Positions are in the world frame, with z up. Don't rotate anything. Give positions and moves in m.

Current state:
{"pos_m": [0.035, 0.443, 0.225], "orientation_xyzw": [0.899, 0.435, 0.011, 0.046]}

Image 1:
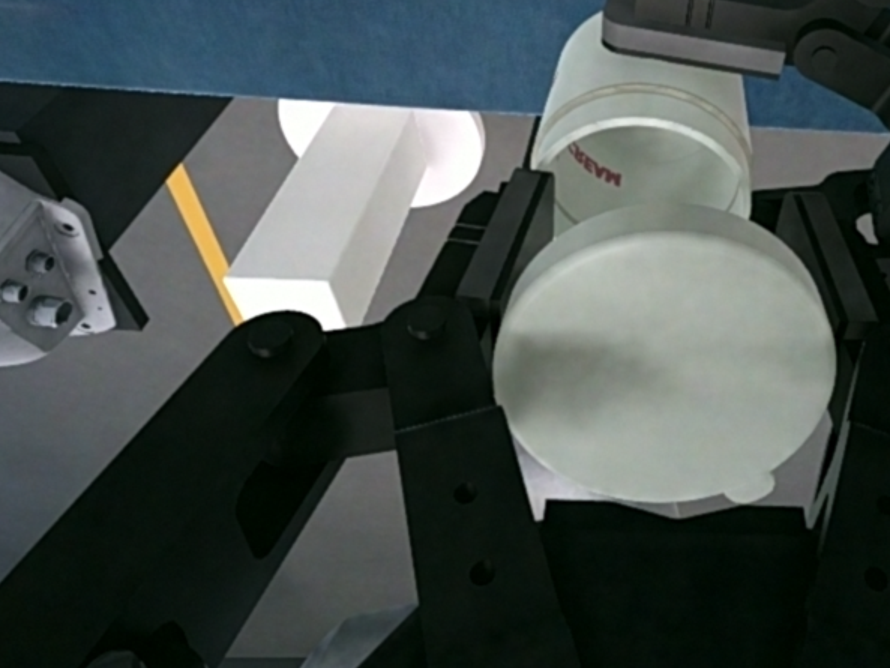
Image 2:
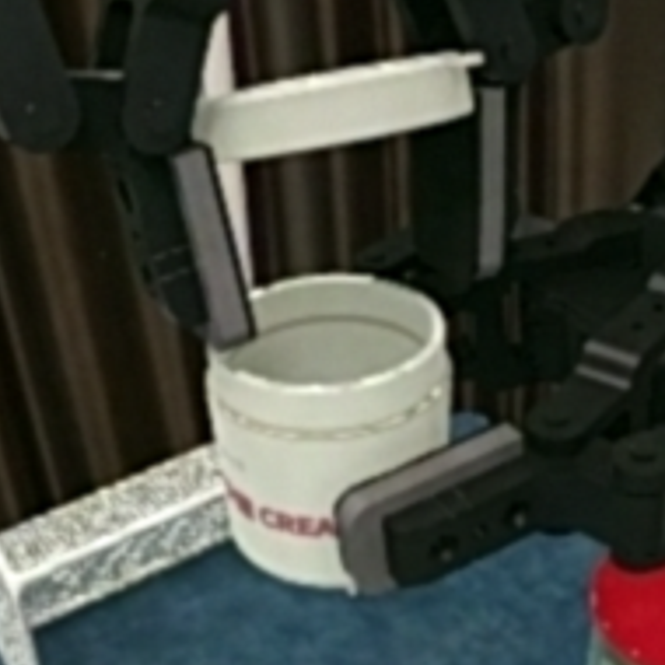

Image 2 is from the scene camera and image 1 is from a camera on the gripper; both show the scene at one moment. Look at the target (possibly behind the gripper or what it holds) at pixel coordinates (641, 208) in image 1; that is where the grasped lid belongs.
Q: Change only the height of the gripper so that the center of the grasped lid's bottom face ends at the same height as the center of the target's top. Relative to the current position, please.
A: [0.000, 0.000, -0.036]
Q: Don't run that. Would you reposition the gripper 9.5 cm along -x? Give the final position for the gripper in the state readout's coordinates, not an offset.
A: [-0.060, 0.443, 0.225]
